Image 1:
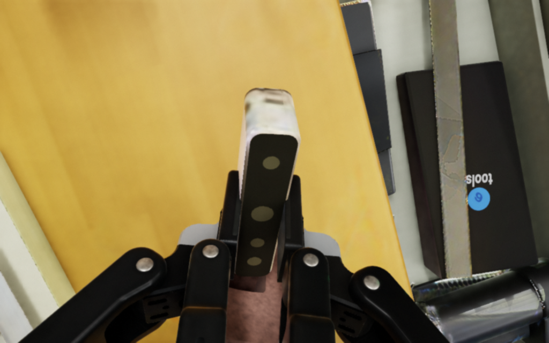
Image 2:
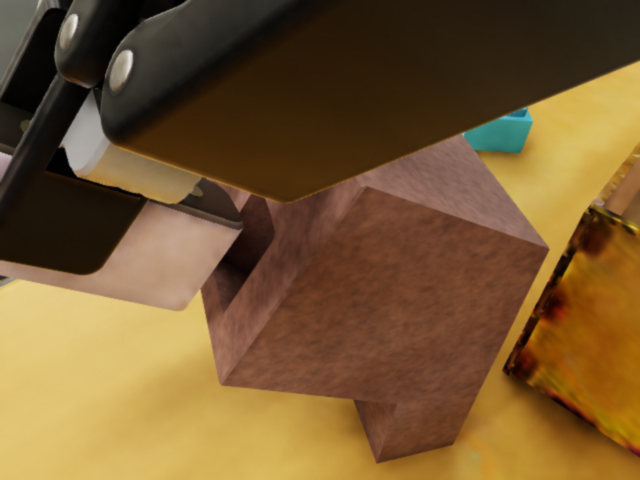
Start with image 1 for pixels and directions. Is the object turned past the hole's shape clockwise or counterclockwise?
counterclockwise
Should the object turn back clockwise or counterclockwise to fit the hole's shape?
clockwise
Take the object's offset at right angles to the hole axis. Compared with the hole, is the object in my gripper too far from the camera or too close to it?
It's too far from the camera.
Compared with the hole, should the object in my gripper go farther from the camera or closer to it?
It should go closer to the camera.
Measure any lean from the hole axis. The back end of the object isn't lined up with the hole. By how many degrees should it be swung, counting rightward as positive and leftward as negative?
+4°
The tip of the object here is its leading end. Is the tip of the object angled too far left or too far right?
Too far right
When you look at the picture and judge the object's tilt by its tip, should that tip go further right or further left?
The tip should go further left.
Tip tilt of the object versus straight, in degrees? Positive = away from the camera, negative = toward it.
+9°
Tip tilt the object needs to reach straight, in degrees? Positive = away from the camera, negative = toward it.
-9°
